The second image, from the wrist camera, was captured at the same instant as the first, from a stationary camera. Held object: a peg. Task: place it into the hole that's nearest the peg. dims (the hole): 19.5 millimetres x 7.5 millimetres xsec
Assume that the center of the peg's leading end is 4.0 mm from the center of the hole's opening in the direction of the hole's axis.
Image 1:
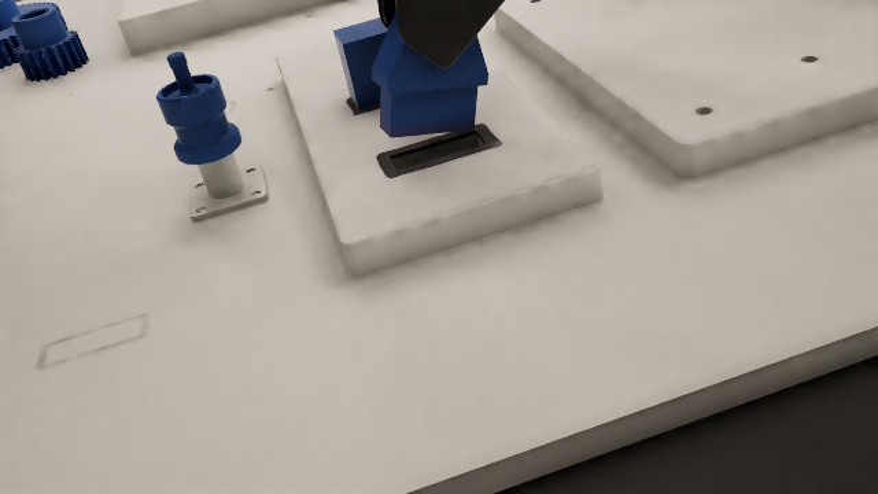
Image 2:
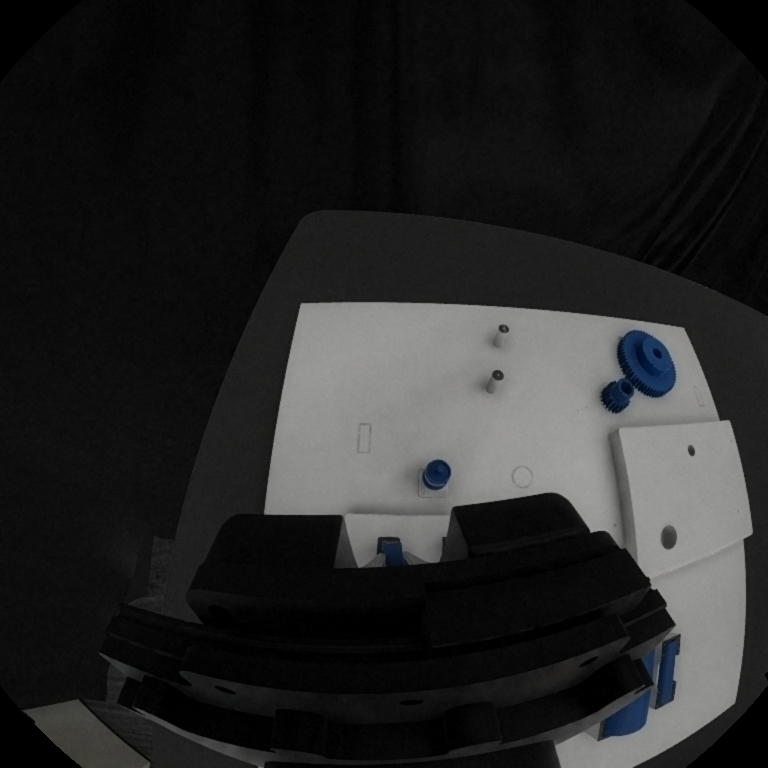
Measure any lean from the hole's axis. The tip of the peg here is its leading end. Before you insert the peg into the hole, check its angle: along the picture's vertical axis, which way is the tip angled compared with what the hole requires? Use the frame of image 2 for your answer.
Up
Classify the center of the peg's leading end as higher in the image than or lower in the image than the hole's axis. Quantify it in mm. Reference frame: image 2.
higher, 0.5 mm
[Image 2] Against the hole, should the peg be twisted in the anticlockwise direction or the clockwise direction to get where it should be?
clockwise
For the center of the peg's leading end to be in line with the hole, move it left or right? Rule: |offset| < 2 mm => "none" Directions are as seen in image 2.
left
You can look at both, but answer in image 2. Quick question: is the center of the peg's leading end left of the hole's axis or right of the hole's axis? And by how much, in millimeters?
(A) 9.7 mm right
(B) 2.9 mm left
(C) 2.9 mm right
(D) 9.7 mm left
C
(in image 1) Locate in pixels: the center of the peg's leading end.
(427, 128)
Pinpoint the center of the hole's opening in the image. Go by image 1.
(437, 150)
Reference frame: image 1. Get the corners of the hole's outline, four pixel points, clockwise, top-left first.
(388, 156), (476, 130), (487, 143), (396, 171)
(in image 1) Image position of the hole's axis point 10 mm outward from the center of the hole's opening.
(427, 106)
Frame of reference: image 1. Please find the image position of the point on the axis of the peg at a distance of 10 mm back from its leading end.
(429, 81)
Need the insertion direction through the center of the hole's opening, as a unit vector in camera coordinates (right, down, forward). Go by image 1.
[0.19, 0.82, 0.54]
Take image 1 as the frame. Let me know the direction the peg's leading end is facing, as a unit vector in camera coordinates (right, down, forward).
[-0.05, 0.88, 0.48]
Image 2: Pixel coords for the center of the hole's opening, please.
(388, 558)
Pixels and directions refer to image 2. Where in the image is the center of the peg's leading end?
(393, 558)
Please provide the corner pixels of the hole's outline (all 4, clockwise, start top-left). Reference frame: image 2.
(381, 541), (395, 541), (394, 576), (380, 575)
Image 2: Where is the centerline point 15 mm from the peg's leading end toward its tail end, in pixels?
(394, 565)
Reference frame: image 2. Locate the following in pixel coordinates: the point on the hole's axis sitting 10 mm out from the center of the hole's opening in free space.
(388, 559)
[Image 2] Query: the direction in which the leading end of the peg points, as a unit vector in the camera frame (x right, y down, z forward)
[0.00, 0.25, 0.97]
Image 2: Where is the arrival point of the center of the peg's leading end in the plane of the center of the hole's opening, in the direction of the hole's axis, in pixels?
(393, 557)
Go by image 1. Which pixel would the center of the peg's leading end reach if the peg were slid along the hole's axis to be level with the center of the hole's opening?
(431, 145)
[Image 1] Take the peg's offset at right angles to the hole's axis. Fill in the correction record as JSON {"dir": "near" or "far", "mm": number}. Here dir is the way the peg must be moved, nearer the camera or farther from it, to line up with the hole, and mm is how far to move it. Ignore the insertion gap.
{"dir": "near", "mm": 2.7}
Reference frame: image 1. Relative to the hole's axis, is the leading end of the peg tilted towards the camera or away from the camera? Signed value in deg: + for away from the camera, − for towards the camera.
-4
